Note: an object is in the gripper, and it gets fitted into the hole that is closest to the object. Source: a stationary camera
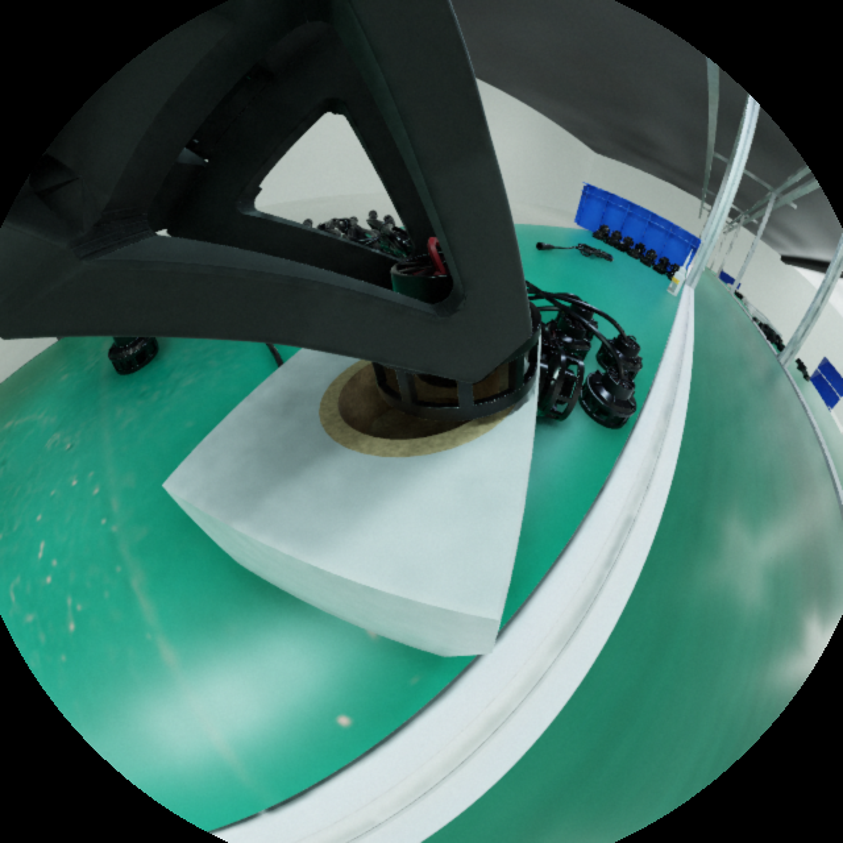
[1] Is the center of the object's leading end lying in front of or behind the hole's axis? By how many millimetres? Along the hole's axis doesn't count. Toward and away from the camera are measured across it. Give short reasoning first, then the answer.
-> Leading end at (456, 367), hole at (416, 383)
Gap along the axis ≈ 3.2 mm
Pushed straight in, it lands at (457, 378)
Its miss has a component of 1.2 px toward the viewer
Scale that way ≈ 2.14 px/mm
Offset = 1.2 / 2.14 = 0.6 mm
Answer: 0.6 mm in front

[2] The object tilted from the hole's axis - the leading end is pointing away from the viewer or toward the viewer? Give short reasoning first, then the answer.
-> If it were straight, the object would be seen about 60° from end-on
It's seen about 57° from end-on
Its rear end leans 60 - 57 = 3° toward the viewer, so its leading end points away from the viewer
Answer: Away

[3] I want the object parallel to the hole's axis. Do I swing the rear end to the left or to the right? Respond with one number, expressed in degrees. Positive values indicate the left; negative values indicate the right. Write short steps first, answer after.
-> Leading end at (456, 367)
20 mm back along its center line: (447, 288)
If it were straight, that would be at (446, 286)
The difference has a component of 0.3 px to the right
At about 4.77 px/mm, that's 0.3 / 4.77 = 0.1 mm
Its rear end leans asin(0.1 / 20) = 0° that way
Answer: 0

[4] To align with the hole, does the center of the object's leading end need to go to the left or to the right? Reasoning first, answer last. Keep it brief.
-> Leading end at (456, 367), hole at (416, 383)
Gap along the axis ≈ 3.2 mm
Pushed straight in, it lands at (457, 378)
Its miss has a component of 40.7 px to the right
Scale that way ≈ 4.08 px/mm
Offset = 40.7 / 4.08 = 10.0 mm
Answer: Left

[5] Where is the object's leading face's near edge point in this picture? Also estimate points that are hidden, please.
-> (469, 420)

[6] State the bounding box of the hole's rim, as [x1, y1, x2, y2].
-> [337, 346, 500, 439]

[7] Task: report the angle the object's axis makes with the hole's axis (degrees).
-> 3
